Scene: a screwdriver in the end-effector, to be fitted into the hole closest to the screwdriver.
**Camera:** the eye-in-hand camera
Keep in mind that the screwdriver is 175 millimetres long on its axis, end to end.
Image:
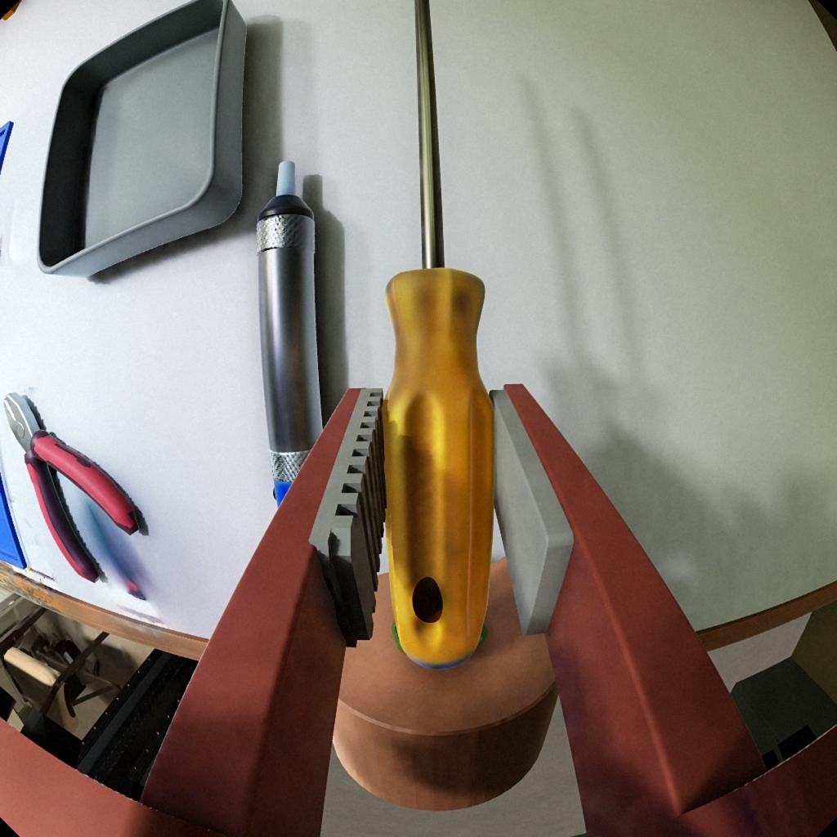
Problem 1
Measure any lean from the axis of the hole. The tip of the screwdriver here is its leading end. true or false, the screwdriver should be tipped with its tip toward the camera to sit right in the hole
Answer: false
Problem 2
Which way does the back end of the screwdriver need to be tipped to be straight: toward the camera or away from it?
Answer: The back end needs to be tipped toward the camera.
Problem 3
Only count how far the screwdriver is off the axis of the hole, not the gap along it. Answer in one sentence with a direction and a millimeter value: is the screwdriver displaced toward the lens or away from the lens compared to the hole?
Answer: It is displaced 12.2 mm toward the lens.
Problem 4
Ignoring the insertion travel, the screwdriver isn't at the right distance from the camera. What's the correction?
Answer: Move it farther from the camera.
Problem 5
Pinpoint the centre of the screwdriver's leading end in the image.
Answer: (439, 655)
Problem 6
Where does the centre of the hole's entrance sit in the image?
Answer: (439, 629)
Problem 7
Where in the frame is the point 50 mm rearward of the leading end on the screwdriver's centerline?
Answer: (437, 425)
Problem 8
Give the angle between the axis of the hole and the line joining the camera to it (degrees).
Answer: 49 degrees
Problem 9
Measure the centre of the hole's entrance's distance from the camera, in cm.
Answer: 10.2 cm
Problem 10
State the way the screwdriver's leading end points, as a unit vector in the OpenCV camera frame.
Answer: [0.02, 1.00, 0.06]
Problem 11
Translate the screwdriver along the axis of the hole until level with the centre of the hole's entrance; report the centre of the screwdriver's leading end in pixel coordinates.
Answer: (439, 663)
